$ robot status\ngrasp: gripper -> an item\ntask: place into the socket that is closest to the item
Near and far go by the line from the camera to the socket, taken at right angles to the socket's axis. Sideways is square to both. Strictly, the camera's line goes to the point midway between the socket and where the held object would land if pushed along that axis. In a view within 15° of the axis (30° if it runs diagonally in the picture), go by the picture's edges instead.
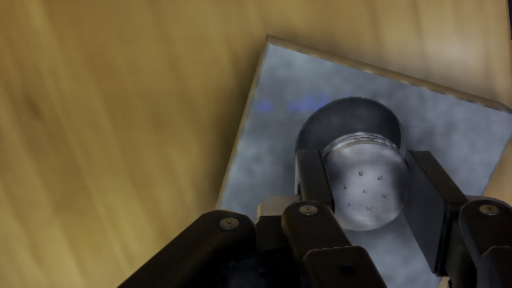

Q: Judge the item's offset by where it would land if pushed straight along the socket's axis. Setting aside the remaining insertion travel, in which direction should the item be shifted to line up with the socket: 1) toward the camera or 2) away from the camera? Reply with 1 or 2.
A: 1
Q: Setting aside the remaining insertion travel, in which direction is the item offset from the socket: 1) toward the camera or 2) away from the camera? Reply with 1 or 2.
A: 2
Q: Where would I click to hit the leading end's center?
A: [359, 176]
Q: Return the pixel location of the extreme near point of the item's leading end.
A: [339, 136]
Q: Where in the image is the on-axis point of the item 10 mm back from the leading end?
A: [365, 190]
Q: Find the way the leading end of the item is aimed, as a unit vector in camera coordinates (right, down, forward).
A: [0.00, -0.36, 0.93]
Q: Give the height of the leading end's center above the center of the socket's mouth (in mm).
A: 4
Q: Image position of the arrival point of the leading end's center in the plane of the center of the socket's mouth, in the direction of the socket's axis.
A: [356, 171]
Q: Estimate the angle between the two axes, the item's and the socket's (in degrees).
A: 1
